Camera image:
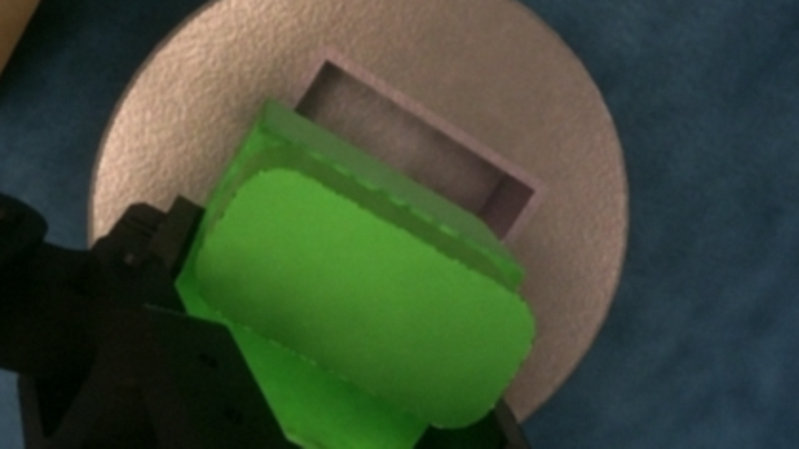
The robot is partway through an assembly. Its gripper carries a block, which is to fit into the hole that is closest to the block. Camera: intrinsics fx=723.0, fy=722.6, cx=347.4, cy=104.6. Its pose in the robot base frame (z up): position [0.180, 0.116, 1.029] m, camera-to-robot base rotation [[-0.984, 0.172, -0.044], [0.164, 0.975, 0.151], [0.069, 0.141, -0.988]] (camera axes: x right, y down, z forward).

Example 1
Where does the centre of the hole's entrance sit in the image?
(365, 231)
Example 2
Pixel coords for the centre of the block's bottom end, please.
(313, 265)
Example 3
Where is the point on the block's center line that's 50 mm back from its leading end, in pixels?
(322, 365)
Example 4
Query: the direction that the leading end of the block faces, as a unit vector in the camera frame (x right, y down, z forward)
[-0.08, -0.15, 0.99]
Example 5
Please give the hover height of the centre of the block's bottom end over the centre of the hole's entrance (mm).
3.4 mm
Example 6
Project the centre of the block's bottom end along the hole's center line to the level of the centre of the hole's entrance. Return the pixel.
(312, 260)
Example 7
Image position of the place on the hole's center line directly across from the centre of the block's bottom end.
(366, 235)
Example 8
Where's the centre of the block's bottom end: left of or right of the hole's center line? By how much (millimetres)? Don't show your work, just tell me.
Left, 14.5 mm
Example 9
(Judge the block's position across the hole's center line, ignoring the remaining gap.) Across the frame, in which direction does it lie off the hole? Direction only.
left
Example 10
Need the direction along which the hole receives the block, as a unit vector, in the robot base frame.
[0.00, 0.00, -1.00]
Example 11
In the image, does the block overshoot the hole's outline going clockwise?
No.
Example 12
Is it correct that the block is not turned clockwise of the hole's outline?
Yes
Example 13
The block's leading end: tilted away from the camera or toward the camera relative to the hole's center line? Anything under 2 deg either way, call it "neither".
neither
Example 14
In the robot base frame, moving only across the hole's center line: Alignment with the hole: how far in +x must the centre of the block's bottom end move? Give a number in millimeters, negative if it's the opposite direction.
-14.5
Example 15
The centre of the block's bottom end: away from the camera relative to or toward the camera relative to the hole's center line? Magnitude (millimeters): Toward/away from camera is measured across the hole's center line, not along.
Away, 5.2 mm
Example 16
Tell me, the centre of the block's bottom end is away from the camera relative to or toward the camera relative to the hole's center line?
Away
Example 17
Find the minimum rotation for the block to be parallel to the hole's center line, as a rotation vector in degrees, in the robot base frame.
[0, 1, 0]
